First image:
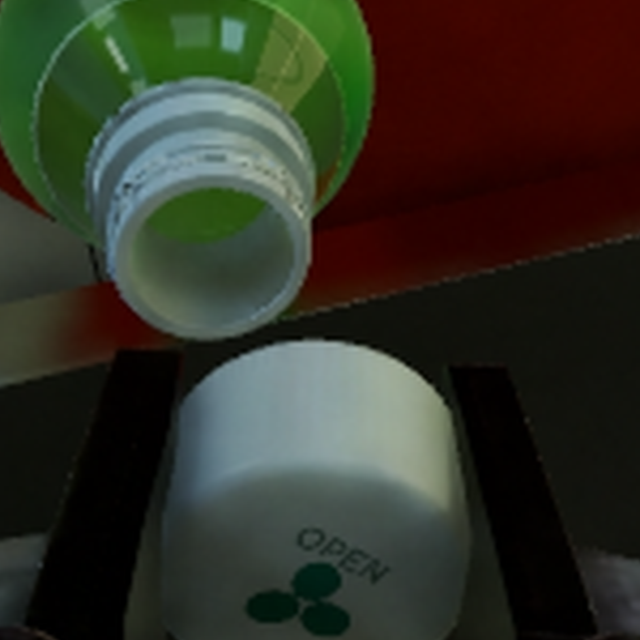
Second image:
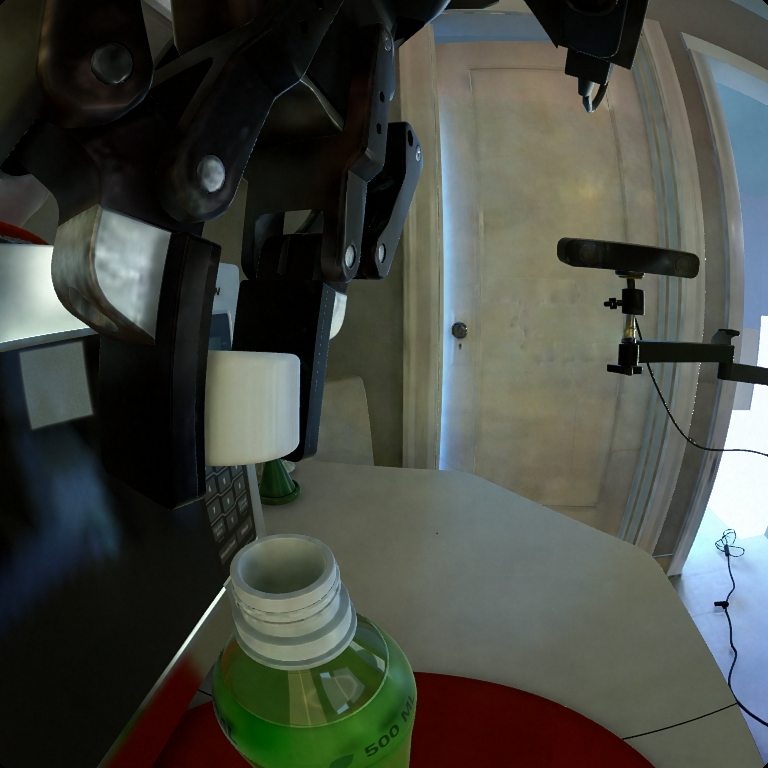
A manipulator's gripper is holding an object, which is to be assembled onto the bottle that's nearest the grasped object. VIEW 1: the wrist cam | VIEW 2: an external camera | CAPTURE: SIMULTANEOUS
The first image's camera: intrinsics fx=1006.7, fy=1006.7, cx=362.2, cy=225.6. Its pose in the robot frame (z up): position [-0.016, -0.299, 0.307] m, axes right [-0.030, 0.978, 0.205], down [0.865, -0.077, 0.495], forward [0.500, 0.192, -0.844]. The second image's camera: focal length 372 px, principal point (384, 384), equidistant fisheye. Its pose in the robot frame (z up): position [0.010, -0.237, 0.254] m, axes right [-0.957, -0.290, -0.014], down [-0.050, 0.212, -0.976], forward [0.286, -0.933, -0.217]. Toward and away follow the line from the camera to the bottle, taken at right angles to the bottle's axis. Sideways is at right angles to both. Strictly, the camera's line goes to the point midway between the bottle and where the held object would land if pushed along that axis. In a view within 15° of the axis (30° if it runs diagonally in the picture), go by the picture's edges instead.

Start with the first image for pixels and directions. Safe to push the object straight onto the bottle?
Not yet. Swing the object's back end 10° to the right, pivoting on its leading end. Shift the object 6.9 mm to the left and 5.3 mm nearer to the camera. Then slide it straight on.
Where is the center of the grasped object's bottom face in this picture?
(313, 452)
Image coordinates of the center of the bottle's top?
(213, 261)
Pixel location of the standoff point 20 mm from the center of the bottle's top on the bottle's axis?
(228, 356)
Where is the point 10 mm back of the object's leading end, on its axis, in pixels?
(312, 524)
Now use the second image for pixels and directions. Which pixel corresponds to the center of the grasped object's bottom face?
(220, 445)
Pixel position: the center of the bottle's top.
(281, 562)
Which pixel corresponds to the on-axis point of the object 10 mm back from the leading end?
(219, 392)
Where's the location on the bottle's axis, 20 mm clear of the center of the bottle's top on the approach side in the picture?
(268, 488)
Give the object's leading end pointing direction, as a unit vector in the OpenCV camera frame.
[-0.04, 1.00, 0.05]
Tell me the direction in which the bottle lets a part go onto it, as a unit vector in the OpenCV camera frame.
[0.01, 0.98, 0.22]
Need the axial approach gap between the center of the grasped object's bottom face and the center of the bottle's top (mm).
31.8 mm
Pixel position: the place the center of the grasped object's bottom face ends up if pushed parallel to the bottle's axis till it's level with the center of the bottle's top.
(248, 576)
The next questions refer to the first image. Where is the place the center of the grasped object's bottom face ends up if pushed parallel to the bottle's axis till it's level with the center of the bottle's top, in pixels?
(273, 284)
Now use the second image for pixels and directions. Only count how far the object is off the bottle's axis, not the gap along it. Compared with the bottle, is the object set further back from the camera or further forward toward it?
Further forward
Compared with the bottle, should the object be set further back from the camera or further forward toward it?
Further back
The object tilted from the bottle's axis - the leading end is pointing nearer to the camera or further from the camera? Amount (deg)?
Nearer, 7°
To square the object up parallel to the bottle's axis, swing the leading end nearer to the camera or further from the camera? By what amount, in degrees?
Further, 7°
